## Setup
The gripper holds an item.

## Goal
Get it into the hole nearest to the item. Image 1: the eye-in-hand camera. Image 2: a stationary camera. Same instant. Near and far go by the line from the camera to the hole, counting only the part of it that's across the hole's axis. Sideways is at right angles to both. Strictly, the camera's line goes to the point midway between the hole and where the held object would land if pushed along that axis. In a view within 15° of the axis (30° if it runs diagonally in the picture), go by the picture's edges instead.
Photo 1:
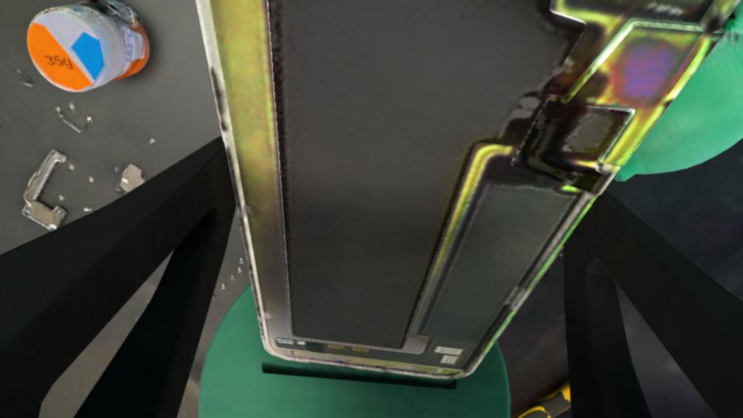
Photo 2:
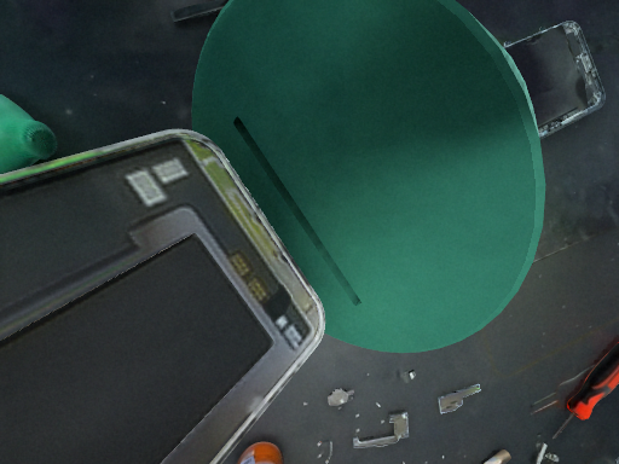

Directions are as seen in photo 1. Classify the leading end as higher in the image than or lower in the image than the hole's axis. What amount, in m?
Higher, 0.0005 m
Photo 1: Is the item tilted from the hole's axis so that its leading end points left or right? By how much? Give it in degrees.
0 degrees
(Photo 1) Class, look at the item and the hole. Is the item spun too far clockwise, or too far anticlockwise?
clockwise
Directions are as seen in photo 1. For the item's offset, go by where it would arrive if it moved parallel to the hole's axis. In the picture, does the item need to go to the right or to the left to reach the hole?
It needs to go to the left.
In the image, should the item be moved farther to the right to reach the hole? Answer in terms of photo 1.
No
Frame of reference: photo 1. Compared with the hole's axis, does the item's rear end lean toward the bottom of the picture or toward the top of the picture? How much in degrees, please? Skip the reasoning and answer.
Up, 7 degrees
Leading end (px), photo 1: (364, 367)
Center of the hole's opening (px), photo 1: (360, 375)
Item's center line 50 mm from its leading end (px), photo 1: (382, 303)
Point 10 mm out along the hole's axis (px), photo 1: (362, 369)
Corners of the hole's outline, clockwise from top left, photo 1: (261, 361), (455, 378), (456, 389), (259, 372)
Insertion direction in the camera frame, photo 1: [-0.11, 0.54, 0.83]
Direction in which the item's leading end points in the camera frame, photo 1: [-0.12, 0.64, 0.76]
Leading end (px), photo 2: (274, 229)
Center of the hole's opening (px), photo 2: (299, 215)
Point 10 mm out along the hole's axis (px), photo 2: (279, 228)
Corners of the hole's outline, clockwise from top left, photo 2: (237, 115), (363, 305), (354, 306), (233, 123)
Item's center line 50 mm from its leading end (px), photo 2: (89, 350)
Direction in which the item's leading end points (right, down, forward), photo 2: [0.66, -0.49, 0.57]
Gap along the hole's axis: 0.0113 m
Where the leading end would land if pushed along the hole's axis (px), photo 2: (297, 214)
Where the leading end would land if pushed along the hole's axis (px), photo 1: (361, 374)
